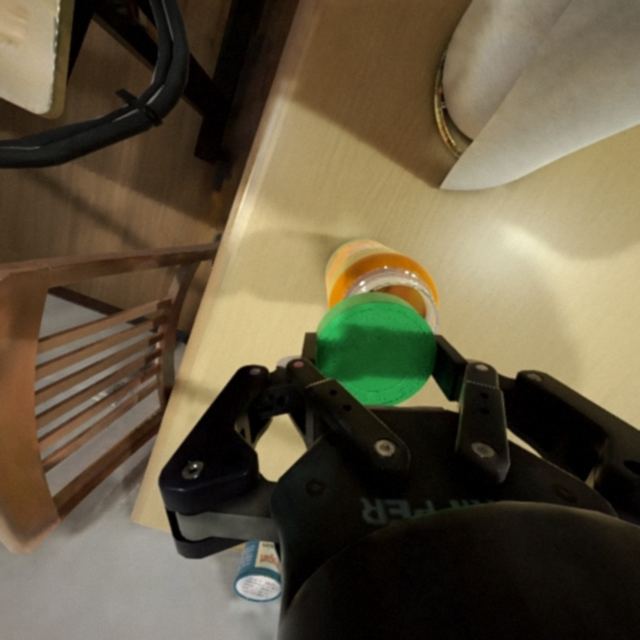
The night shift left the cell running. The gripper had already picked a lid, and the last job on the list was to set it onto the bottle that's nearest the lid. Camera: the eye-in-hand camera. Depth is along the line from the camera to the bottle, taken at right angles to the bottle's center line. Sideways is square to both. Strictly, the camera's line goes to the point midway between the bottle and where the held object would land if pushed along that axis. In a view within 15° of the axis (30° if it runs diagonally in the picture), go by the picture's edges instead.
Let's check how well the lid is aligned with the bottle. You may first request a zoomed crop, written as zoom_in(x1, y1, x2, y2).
zoom_in(250, 230, 480, 460)
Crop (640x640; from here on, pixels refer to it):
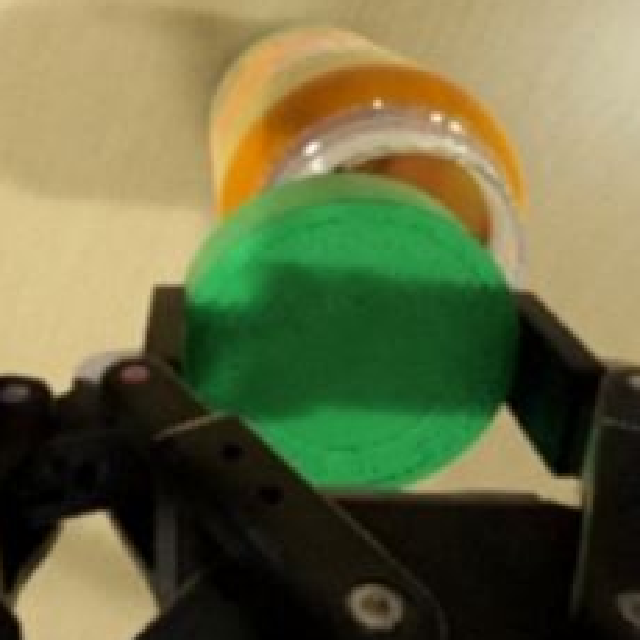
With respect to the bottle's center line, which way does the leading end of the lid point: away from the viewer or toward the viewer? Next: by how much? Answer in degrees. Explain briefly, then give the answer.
If it were straight, the lid would be seen about 28° from end-on
It's seen about 29° from end-on
Its rear end leans 29 - 28 = 1° away from the viewer, so its leading end points toward the viewer
Final answer: Toward, 1°
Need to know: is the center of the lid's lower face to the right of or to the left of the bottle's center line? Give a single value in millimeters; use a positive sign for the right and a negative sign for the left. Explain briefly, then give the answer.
Leading end at (332, 322), bottle at (400, 268)
Gap along the axis ≈ 18.3 mm
Pushed straight on, it lands at (320, 290)
Its miss has a component of 81.2 px to the left
Scale that way ≈ 4.1 px/mm
Offset = 81.2 / 4.1 = 19.8 mm
Final answer: -19.8
